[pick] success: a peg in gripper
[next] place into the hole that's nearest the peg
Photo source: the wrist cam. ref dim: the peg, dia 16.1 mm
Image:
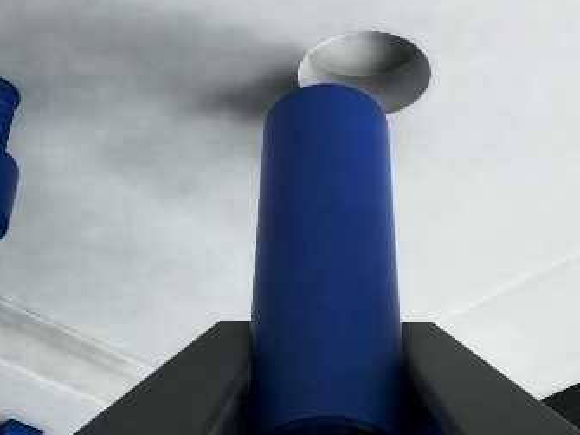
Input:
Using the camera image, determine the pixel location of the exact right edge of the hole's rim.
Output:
[430, 74]

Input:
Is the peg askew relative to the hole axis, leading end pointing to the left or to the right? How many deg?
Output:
0 degrees

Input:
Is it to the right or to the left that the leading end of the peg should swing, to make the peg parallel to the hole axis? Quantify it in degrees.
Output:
0 degrees

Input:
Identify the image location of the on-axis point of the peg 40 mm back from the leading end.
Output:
[325, 393]

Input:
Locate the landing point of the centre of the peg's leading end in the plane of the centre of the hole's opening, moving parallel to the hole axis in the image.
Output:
[325, 91]

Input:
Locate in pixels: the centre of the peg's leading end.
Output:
[326, 130]

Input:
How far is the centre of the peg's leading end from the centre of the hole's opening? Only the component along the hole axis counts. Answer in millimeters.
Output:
6.5 mm

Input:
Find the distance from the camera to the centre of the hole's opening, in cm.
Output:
16.4 cm

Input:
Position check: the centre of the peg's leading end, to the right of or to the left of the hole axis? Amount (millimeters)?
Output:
left, 5.1 mm

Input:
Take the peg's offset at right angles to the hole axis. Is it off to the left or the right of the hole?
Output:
left

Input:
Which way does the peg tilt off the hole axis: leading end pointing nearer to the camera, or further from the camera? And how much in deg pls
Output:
further, 11 degrees

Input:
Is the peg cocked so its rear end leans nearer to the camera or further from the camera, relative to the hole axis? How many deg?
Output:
nearer, 11 degrees

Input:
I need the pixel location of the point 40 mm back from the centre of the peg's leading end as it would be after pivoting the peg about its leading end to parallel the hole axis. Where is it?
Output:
[330, 434]

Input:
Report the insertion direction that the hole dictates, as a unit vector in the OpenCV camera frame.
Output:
[-0.05, -0.68, 0.73]

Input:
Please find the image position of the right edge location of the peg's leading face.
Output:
[388, 128]

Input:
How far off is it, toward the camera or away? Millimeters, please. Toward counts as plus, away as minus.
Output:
-2.6 mm

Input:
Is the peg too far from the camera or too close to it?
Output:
Too far from the camera, by 2.6 mm.

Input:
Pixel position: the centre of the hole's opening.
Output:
[364, 77]
